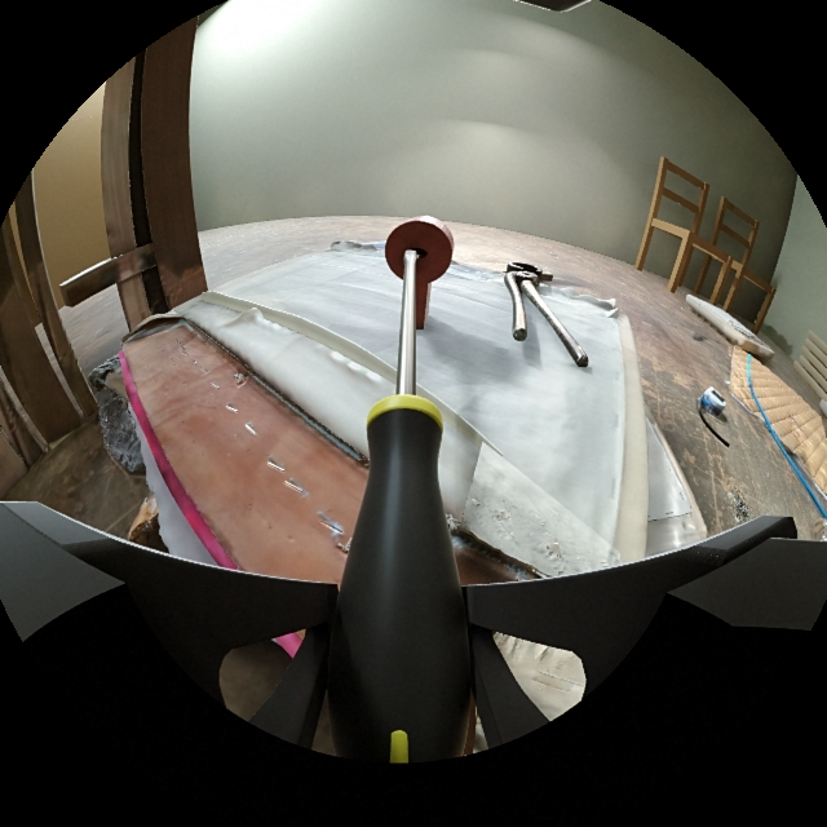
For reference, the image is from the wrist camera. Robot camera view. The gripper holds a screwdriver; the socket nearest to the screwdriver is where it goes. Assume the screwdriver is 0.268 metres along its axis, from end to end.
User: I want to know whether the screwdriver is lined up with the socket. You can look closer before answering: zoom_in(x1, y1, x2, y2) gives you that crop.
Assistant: zoom_in(360, 210, 490, 340)
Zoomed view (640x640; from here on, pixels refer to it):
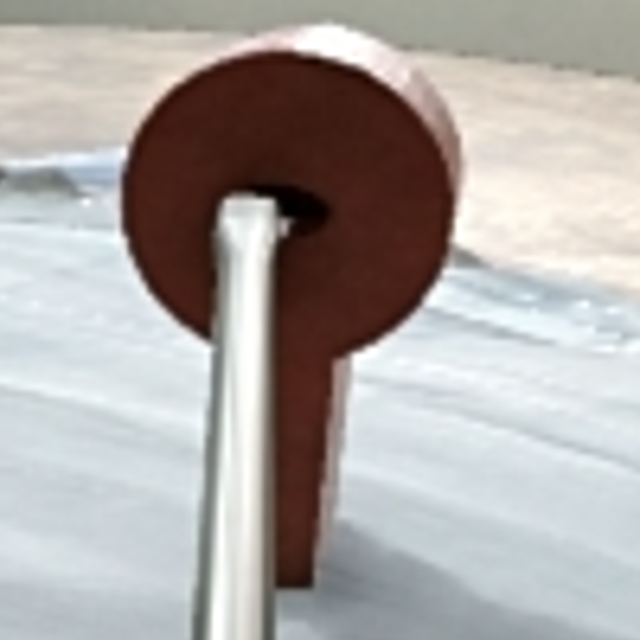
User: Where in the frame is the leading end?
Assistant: [249, 200]
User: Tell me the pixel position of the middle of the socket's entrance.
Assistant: [283, 210]
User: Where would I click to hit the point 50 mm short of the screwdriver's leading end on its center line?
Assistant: [243, 345]
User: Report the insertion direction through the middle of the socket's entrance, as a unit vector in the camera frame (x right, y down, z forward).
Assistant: [0.16, -0.66, 0.74]
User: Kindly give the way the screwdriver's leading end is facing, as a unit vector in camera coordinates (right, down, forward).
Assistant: [0.01, -0.77, 0.64]
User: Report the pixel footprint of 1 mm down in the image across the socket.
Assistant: 6.4
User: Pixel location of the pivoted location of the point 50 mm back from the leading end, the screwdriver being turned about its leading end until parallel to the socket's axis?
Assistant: [177, 286]
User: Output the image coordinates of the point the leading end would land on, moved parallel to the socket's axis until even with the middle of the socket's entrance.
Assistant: [251, 198]
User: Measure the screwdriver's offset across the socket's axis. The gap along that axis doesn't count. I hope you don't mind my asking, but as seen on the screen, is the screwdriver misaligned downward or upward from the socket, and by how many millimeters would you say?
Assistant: Upward, 1.7 mm
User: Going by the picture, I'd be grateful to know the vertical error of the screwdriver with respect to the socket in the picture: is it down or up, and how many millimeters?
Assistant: Up, 1.7 mm
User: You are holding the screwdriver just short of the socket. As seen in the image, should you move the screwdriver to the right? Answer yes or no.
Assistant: Yes
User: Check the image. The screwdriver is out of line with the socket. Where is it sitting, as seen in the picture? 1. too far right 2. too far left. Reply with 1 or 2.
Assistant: 2
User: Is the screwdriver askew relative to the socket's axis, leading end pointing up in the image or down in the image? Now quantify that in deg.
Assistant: up, 9°
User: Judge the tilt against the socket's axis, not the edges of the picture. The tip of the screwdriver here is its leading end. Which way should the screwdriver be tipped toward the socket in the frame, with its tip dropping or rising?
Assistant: dropping
